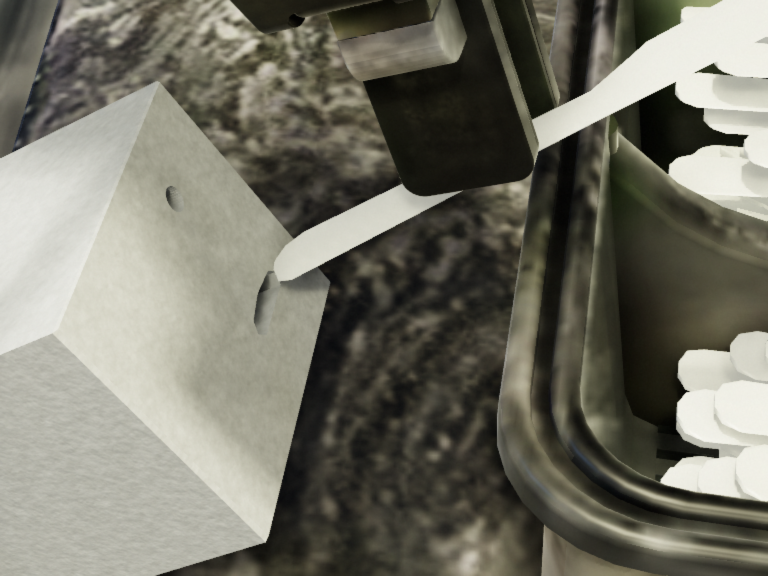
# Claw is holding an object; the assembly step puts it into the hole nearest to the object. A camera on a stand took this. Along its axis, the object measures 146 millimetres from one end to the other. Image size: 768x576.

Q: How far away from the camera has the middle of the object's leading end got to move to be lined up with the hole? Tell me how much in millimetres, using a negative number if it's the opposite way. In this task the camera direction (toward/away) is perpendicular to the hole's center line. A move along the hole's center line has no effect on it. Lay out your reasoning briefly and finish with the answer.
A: Leading end at (276, 266), hole at (266, 300)
Gap along the axis ≈ 0.4 mm
Pushed straight in, it lands at (274, 266)
Its miss has a component of 20.7 px away from the camera
Scale that way ≈ 2.9 px/mm
Offset = 20.7 / 2.9 = 7.1 mm
So: -7.1

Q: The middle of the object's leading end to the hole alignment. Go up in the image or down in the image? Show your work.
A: Leading end at (276, 266), hole at (266, 300)
Gap along the axis ≈ 0.4 mm
Pushed straight in, it lands at (274, 266)
Its miss has a component of 28.4 px up in the image
Scale that way ≈ 5.51 px/mm
Offset = 28.4 / 5.51 = 5.2 mm
So: down

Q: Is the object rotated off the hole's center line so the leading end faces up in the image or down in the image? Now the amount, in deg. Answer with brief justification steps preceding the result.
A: Leading end at (276, 266)
50 mm back along its center line: (500, 148)
If it were straight, that would be at (512, 171)
The difference has a component of 25.0 px up in the image
At about 5.95 px/mm, that's 25.0 / 5.95 = 4.2 mm
Its back end leans asin(4.2 / 50) = 5° that way, so its leading end points down in the image
So: 5° down

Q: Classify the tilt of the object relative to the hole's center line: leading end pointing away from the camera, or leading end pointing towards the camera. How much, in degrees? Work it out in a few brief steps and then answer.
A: Leading end at (276, 266)
50 mm back along its center line: (500, 148)
If it were straight, that would be at (512, 171)
The difference has a component of 2.5 px towards the camera
At about 2.24 px/mm, that's 2.5 / 2.24 = 1.1 mm
Its back end leans asin(1.1 / 50) = 1° that way, so its leading end points away from the camera
So: 1° away
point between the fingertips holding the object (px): (492, 155)
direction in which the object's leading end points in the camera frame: [-0.78, 0.39, 0.49]
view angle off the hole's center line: 58°
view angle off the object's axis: 58°
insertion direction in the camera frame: [-0.83, 0.31, 0.47]
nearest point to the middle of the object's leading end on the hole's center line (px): (268, 300)
